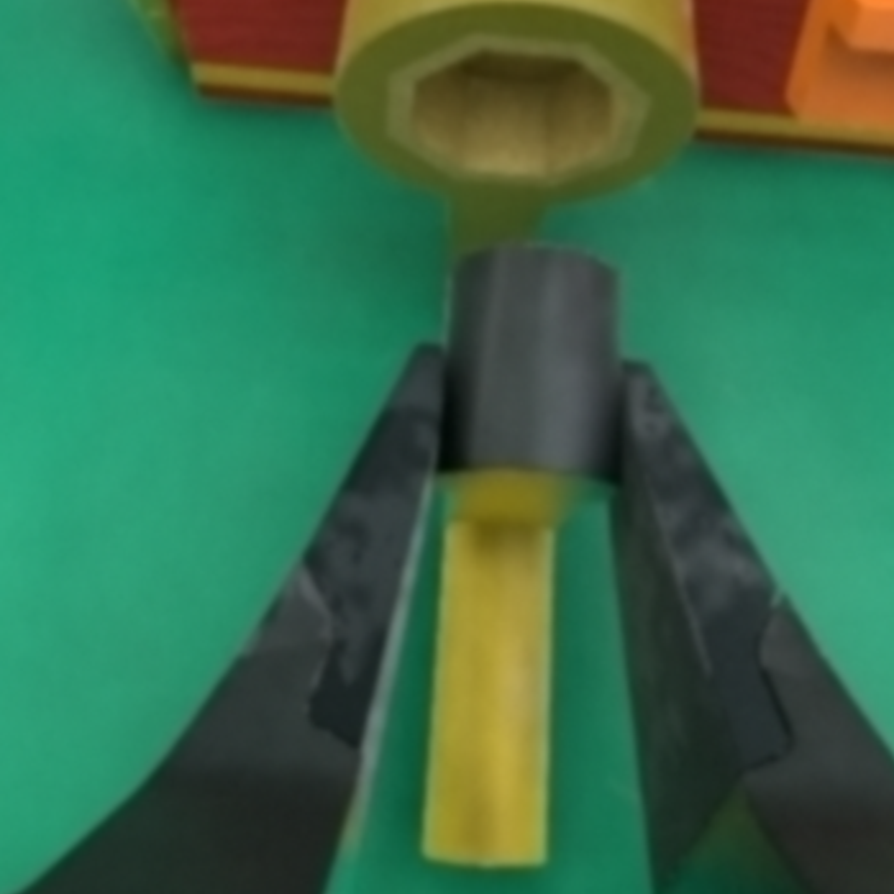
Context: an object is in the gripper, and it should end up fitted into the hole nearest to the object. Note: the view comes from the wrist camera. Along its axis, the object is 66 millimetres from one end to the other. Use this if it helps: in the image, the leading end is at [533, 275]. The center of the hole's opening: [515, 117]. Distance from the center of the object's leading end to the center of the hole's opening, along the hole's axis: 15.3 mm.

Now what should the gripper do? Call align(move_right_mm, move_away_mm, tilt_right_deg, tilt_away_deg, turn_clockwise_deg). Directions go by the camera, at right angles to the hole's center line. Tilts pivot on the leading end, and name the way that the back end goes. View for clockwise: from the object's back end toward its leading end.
align(-2.9, -14.4, 1, -5, 0)
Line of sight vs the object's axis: 69°
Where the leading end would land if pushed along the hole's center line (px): [535, 176]
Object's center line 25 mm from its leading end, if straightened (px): [528, 466]
